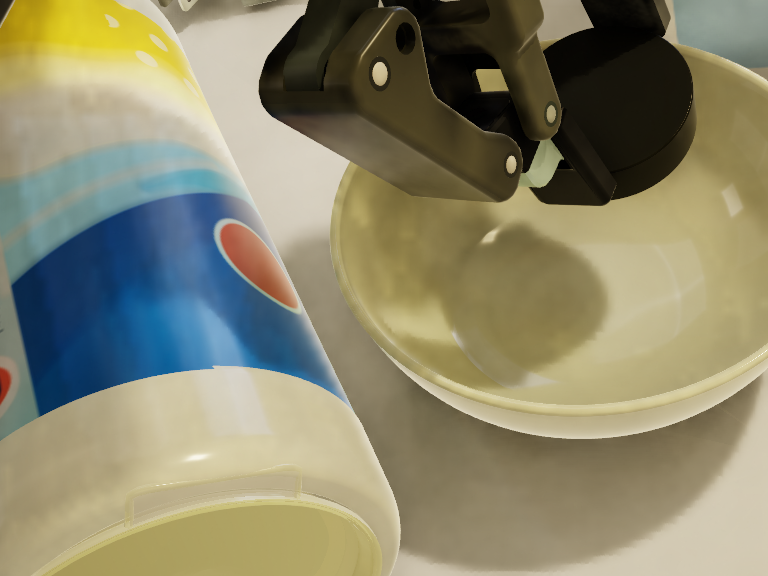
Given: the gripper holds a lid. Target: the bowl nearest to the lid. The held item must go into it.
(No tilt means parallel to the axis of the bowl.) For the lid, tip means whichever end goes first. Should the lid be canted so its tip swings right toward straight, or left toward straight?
Left
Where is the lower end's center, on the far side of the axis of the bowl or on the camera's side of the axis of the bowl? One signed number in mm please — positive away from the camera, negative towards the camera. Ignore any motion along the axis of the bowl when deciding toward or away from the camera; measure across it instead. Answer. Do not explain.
18.5
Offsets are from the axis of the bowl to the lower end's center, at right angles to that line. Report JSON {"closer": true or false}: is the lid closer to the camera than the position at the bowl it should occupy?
{"closer": false}
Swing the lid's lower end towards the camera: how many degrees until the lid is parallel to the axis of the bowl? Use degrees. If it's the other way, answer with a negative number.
12
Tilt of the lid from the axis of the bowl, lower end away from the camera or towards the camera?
Away
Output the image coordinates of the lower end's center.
(606, 126)
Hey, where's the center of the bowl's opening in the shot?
(575, 198)
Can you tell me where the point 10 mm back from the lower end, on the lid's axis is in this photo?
(601, 106)
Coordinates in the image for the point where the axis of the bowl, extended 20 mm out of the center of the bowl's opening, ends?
(571, 146)
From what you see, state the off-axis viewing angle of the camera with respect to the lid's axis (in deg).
35°
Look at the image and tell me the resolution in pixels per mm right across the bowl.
3.6
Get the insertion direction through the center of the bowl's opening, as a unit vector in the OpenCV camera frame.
[0.18, 0.62, 0.76]
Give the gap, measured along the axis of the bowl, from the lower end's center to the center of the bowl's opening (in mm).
8.8 mm
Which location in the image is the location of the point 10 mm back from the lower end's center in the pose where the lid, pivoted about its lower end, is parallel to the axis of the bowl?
(606, 99)
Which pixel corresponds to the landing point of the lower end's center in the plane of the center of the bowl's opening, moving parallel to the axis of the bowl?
(607, 149)
